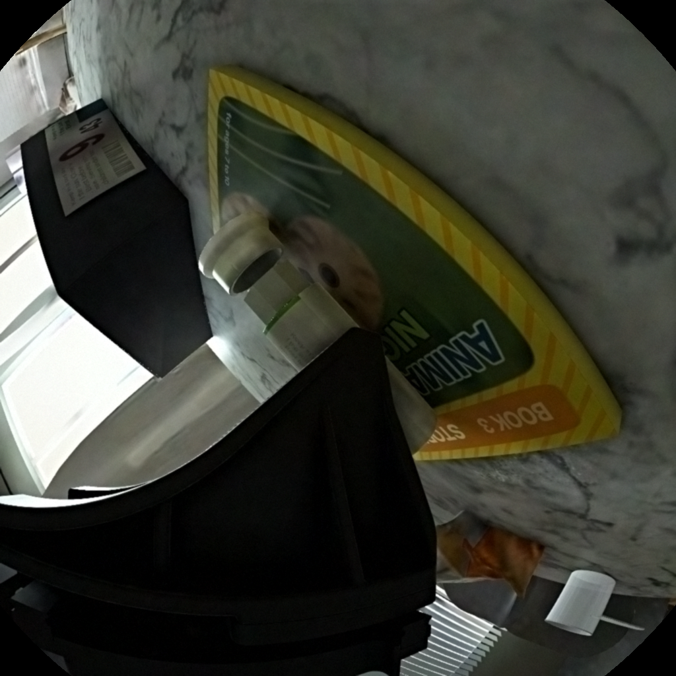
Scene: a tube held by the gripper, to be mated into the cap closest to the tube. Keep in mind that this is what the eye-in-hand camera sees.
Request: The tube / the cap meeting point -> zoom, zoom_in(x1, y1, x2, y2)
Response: zoom_in(180, 250, 360, 430)
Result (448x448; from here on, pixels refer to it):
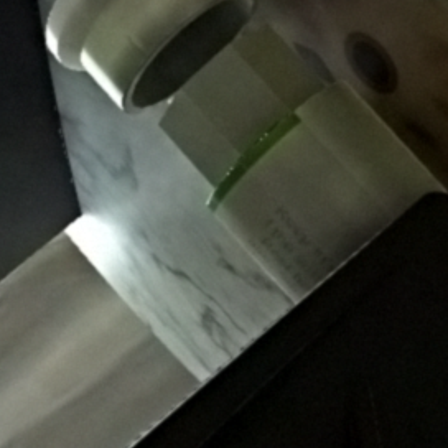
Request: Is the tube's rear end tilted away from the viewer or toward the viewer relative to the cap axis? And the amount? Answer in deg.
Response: 1 deg toward
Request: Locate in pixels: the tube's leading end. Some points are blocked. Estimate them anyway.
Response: (217, 78)
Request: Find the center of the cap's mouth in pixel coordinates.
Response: (193, 52)
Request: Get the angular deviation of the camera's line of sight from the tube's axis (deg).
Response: 76
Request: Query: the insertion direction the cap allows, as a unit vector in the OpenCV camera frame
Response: [-0.68, -0.73, -0.06]
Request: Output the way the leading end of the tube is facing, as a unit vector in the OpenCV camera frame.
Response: [-0.67, -0.74, -0.05]
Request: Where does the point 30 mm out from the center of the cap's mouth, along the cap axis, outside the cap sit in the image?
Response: (319, 190)
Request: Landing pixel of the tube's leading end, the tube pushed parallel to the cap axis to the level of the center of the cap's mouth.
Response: (191, 50)
